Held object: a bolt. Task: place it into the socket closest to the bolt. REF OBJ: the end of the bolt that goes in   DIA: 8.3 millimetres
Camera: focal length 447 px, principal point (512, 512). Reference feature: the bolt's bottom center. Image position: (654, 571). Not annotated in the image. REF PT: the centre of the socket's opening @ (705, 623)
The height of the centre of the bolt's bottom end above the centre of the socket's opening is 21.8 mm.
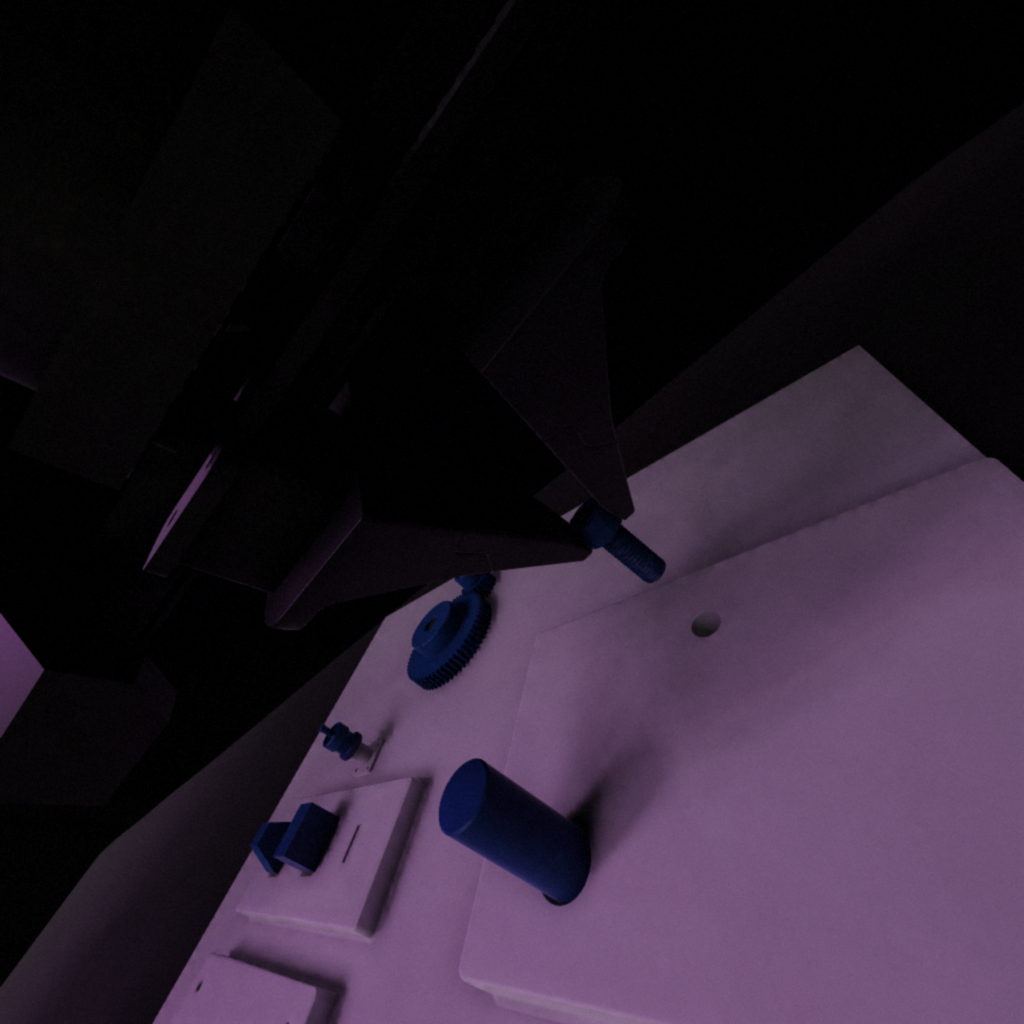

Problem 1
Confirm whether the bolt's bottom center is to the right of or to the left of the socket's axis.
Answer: left
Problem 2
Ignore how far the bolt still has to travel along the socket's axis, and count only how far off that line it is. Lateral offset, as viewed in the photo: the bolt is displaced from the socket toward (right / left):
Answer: Left
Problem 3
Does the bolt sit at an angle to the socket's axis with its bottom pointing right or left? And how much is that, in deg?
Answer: right, 7°
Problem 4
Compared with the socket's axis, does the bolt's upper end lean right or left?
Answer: left
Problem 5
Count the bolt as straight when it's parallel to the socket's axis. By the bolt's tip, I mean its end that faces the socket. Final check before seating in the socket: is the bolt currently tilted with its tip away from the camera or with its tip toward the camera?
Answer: It is tilted with its tip 2° toward the camera.
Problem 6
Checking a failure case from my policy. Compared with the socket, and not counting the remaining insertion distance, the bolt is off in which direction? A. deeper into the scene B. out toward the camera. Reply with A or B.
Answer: A
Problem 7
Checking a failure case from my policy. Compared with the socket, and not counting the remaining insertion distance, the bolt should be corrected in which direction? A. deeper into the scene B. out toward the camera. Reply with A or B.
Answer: B
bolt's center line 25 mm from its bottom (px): (592, 521)
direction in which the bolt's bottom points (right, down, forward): [0.77, 0.59, 0.27]
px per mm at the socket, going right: 3.4
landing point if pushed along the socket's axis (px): (695, 615)
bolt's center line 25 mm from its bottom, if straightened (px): (601, 514)
